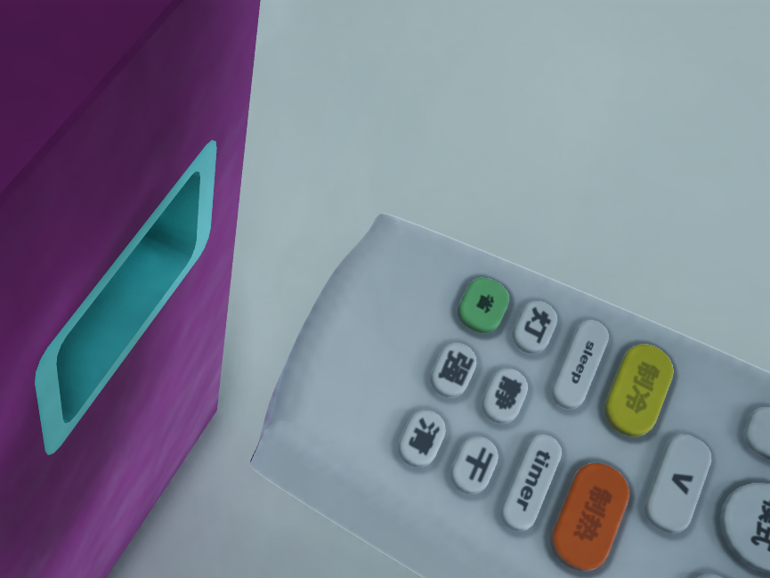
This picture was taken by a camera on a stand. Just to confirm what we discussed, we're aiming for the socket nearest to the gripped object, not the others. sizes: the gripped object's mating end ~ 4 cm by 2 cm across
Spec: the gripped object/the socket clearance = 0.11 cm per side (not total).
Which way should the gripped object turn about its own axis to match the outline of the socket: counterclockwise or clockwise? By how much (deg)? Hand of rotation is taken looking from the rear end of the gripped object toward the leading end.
clockwise, 7 degrees

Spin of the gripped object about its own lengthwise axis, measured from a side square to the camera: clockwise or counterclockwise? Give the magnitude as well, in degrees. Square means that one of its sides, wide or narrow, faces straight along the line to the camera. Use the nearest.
clockwise, 27 degrees

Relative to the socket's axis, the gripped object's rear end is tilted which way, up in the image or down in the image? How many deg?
down, 1 degree

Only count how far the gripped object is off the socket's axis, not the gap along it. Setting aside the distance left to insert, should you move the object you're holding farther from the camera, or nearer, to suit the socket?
Farther

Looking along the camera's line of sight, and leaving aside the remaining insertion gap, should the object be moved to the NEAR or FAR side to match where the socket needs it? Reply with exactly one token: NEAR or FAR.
FAR

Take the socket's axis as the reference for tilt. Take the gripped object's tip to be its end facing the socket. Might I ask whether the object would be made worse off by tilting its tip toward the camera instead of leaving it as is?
Yes

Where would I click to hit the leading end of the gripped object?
x=300, y=333

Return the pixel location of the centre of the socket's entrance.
x=132, y=296

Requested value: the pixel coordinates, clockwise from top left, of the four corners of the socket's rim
x=201, y=162, x=195, y=252, x=64, y=430, x=54, y=351

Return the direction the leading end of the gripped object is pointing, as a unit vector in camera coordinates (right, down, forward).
[-0.89, -0.46, 0.07]

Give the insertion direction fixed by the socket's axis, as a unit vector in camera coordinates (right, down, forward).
[-0.87, -0.44, 0.22]

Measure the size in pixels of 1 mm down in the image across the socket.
6.3

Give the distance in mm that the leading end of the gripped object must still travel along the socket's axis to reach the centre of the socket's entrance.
28.8 mm

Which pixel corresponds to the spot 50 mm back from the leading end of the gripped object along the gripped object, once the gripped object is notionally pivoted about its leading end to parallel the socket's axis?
x=636, y=492

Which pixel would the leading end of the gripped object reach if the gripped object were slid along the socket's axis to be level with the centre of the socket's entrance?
x=127, y=250

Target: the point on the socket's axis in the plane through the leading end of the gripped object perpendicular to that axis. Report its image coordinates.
x=294, y=375

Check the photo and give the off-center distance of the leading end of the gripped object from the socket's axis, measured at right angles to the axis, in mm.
12.6 mm
